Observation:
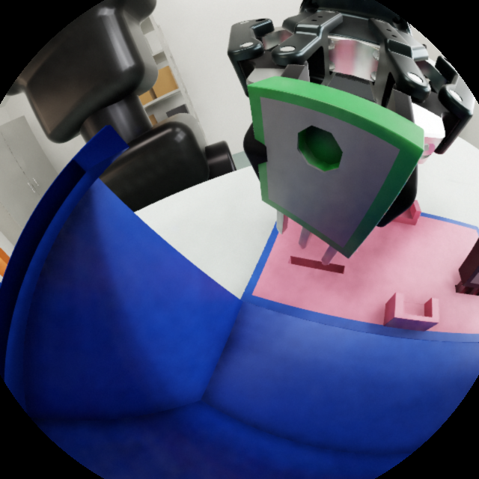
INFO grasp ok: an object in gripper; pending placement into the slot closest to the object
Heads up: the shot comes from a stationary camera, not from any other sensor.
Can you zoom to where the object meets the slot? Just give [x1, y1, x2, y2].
[160, 60, 440, 340]
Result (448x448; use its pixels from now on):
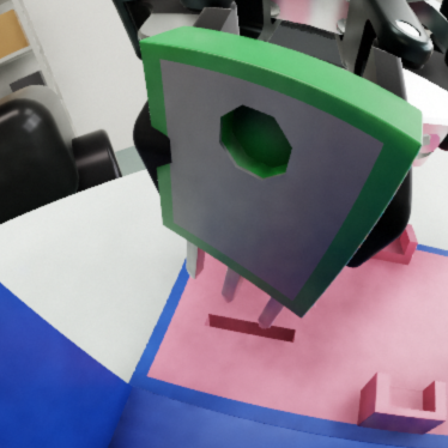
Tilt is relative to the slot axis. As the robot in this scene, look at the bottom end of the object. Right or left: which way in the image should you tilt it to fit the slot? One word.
right
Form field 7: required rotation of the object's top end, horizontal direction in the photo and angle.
Left, 9.8°
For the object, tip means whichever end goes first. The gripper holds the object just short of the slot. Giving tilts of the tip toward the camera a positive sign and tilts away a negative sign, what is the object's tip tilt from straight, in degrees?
-12.0°
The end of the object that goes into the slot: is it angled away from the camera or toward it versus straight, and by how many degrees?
Away from the camera, 12.0°
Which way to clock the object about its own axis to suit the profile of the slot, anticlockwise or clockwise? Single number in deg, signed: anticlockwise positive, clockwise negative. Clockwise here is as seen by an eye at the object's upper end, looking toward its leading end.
21.4
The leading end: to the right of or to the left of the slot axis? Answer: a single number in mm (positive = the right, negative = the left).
-6
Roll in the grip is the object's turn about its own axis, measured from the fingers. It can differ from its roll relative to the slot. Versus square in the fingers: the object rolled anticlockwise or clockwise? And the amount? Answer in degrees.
Clockwise, 14.5°
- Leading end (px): (227, 300)
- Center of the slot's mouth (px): (249, 327)
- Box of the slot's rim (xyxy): [205, 315, 294, 341]
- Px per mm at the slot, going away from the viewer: 3.2
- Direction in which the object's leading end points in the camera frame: [0.16, 0.47, 0.87]
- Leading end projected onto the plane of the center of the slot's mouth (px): (228, 331)
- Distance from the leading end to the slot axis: 6 mm
